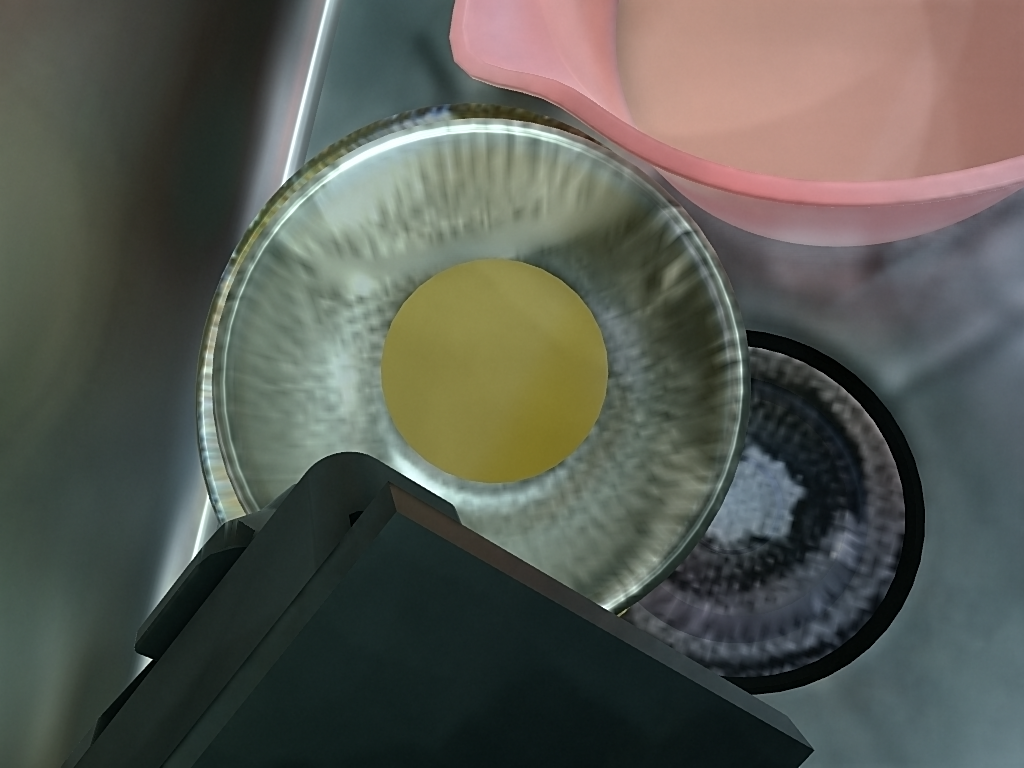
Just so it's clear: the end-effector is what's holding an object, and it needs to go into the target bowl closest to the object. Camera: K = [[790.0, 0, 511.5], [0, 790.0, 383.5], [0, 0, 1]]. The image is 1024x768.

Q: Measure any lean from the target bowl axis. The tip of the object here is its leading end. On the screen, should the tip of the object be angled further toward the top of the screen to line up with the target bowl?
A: Yes
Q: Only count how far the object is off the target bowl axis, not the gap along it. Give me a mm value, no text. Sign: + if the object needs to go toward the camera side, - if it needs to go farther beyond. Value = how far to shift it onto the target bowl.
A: -25.2
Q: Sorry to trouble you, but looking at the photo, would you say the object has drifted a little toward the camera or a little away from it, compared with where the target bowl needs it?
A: toward
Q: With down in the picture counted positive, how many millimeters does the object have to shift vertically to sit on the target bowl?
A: -1.4 mm
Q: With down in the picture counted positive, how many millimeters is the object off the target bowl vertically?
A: 1.4 mm
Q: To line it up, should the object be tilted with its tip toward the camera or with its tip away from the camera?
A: Tilt it 21° with its tip toward the camera.
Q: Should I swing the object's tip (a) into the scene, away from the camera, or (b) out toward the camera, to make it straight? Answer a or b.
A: b
